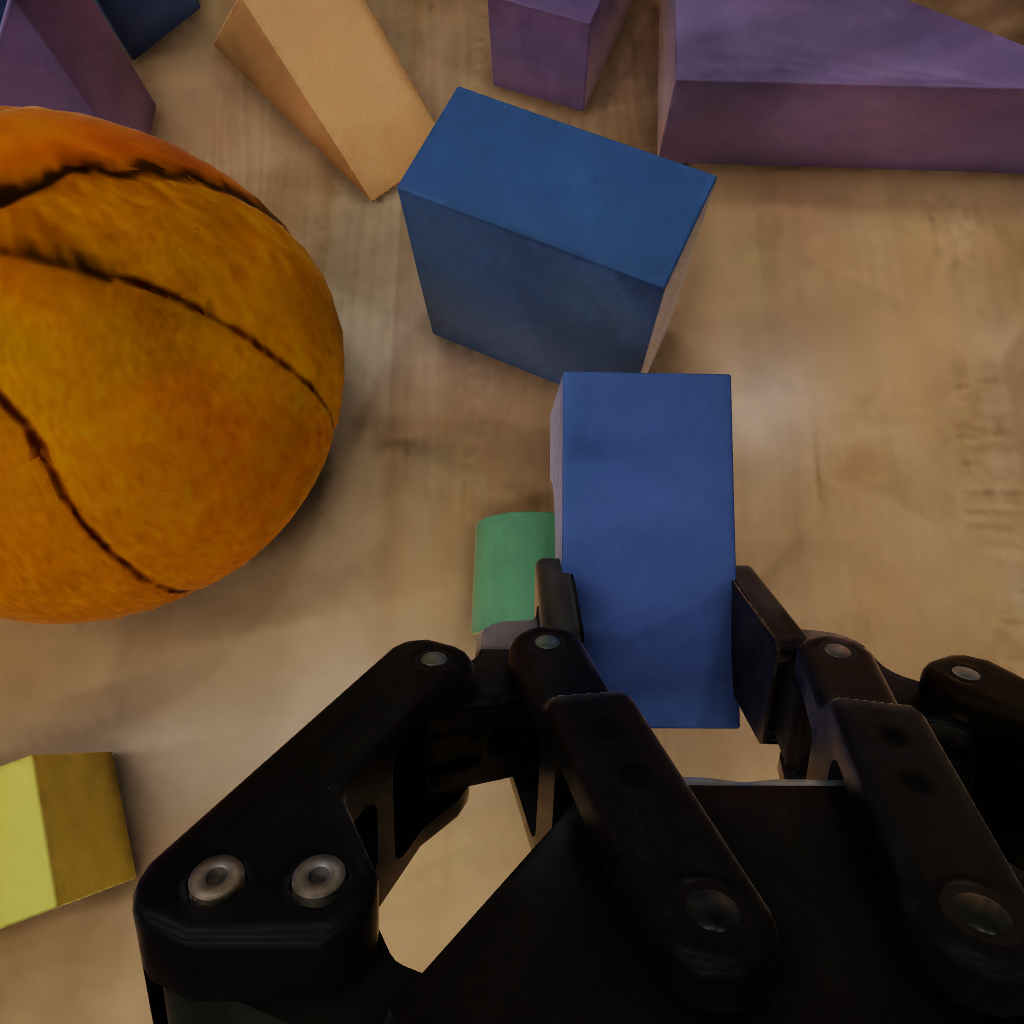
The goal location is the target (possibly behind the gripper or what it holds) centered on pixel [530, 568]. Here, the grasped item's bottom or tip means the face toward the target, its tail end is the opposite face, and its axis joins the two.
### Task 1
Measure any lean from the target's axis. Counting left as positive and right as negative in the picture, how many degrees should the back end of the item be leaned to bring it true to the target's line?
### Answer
3.3°
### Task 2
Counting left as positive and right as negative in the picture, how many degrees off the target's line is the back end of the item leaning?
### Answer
-3.3°
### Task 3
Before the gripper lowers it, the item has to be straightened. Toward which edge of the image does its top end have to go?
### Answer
Left
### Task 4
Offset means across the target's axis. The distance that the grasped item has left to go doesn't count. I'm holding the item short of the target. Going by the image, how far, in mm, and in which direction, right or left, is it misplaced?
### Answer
23.4 mm, right
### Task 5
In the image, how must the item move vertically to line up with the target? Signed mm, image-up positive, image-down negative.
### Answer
+2.1 mm
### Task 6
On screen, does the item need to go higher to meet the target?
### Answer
Yes
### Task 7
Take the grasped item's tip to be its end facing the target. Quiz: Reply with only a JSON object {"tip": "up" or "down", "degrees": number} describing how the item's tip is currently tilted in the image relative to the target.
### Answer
{"tip": "up", "degrees": 10.5}
